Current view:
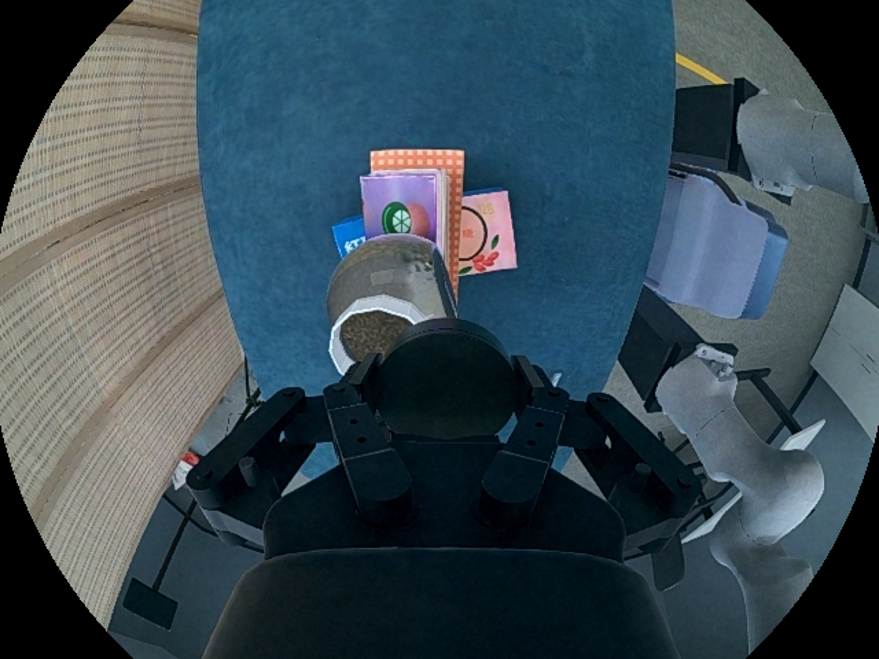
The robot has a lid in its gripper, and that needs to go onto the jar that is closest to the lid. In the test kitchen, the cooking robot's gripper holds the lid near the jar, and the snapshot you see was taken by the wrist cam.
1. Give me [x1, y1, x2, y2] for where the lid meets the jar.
[200, 120, 590, 510]
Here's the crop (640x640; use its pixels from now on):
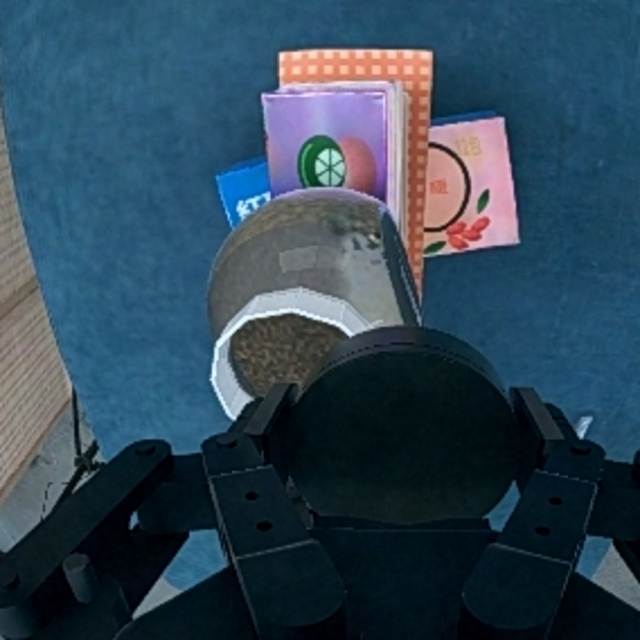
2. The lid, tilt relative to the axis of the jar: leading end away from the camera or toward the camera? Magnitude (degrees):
away, 8°
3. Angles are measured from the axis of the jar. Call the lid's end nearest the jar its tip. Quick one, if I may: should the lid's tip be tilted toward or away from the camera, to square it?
Toward
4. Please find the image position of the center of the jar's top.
(295, 388)
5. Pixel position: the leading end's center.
(403, 426)
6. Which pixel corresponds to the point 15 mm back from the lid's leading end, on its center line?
(402, 456)
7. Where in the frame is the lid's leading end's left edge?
(295, 407)
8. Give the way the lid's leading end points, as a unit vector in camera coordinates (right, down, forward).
[0.03, -0.40, 0.92]
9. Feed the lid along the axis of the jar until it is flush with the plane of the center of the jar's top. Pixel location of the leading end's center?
(403, 396)
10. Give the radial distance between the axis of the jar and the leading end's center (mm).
35.0 mm
